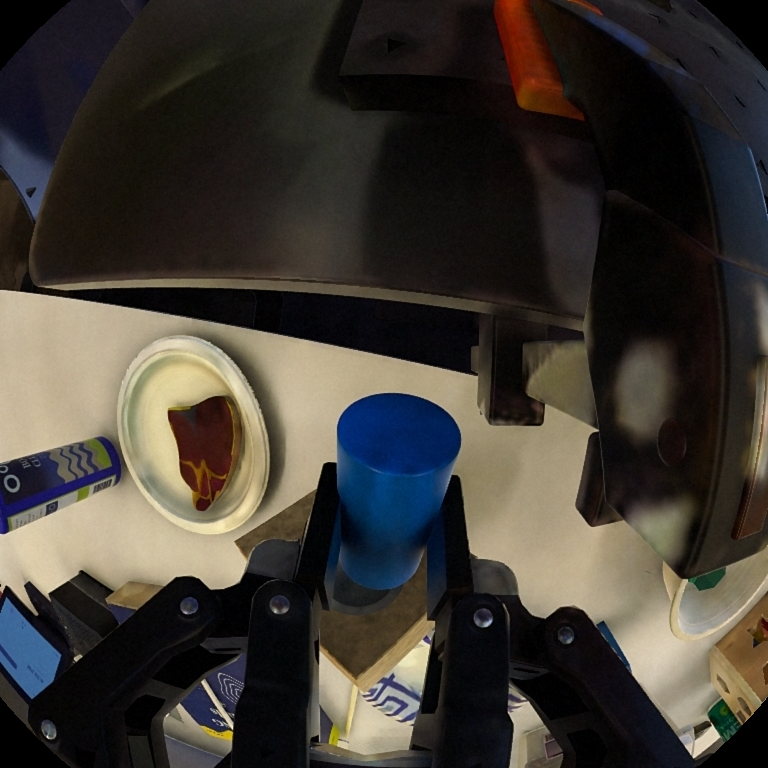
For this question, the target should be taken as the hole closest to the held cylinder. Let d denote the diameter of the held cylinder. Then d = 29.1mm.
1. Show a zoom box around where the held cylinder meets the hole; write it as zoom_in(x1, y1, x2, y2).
zoom_in(230, 380, 550, 700)
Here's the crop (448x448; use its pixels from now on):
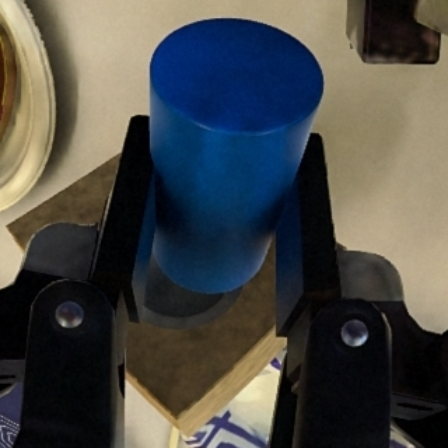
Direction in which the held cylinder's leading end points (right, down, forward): [-0.08, 0.83, 0.54]
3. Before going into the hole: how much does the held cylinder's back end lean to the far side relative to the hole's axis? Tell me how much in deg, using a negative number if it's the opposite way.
-2
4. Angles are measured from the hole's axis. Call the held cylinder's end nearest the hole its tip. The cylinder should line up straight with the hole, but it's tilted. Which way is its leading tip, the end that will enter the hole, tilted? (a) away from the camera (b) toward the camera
a
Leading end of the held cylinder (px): (209,243)
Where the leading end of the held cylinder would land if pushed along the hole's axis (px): (211,283)
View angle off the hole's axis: 27°
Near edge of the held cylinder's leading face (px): (216,294)
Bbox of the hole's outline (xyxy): [127, 228, 231, 317]
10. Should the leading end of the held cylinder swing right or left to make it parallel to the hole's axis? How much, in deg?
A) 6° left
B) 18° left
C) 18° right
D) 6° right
D
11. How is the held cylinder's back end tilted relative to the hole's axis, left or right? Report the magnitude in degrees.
Right, 6°
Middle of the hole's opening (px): (178,270)
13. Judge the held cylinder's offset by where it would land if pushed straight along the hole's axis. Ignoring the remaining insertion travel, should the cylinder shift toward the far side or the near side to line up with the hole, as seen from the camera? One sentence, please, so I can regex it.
It should shift toward the far side.
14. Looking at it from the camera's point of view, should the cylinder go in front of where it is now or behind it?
behind
